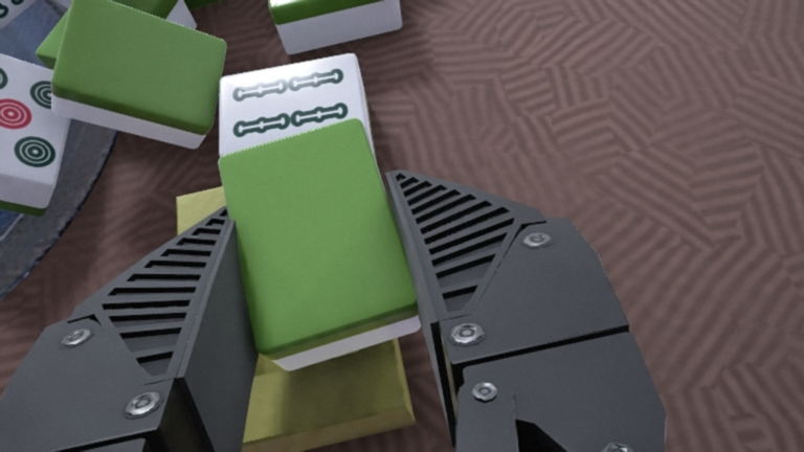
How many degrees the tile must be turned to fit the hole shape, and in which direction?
5° clockwise
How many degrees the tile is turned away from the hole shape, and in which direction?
5° counterclockwise
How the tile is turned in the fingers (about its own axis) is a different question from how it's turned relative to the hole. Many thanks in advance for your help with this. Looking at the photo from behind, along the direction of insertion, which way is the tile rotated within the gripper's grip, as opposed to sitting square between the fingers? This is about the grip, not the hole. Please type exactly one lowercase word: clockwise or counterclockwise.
counterclockwise
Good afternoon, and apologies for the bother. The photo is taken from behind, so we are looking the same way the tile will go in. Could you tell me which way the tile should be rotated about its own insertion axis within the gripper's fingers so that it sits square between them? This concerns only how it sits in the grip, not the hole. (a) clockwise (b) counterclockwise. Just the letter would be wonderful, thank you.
a
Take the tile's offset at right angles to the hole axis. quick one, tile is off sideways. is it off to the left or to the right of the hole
to the right
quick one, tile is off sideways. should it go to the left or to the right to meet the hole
to the left
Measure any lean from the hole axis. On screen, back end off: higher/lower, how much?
Lower, 5°
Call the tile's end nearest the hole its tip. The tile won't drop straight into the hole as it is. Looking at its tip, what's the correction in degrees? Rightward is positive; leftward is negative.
+3°
